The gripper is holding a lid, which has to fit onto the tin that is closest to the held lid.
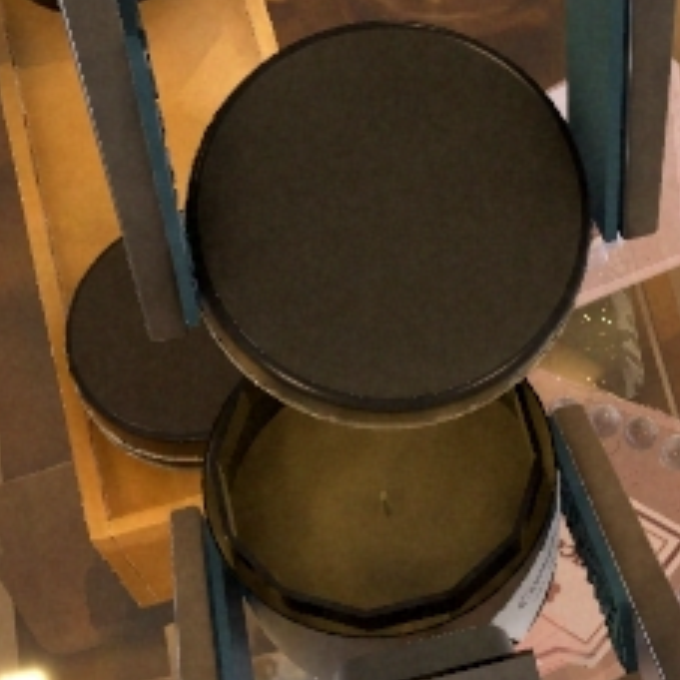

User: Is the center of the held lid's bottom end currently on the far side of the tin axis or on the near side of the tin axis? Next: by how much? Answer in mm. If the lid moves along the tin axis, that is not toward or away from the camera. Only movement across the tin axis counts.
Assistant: 26.4 mm to the far side
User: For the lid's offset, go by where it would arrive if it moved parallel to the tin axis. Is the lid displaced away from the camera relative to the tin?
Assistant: Yes
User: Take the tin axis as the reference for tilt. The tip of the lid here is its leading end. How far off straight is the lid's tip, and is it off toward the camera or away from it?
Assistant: 16°, away from the camera
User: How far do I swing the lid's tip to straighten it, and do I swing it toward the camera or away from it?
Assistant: 16°, toward the camera
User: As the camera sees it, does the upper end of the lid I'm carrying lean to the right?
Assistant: Yes
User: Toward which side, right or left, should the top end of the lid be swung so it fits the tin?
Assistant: left
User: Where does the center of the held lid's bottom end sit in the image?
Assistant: (384, 230)
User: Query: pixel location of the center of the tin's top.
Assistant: (372, 459)
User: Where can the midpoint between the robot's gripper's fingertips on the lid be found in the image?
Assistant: (392, 250)
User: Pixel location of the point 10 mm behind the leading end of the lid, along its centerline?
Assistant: (388, 211)
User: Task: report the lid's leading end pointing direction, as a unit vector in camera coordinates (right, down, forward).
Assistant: [0.02, 0.15, 0.99]
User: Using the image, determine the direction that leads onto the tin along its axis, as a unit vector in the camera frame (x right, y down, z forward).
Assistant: [0.18, 0.38, 0.91]
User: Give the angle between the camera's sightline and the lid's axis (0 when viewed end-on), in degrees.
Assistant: 18
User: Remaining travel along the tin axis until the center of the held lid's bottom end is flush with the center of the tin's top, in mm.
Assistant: 30.0 mm
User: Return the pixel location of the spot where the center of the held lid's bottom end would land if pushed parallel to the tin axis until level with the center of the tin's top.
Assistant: (401, 318)
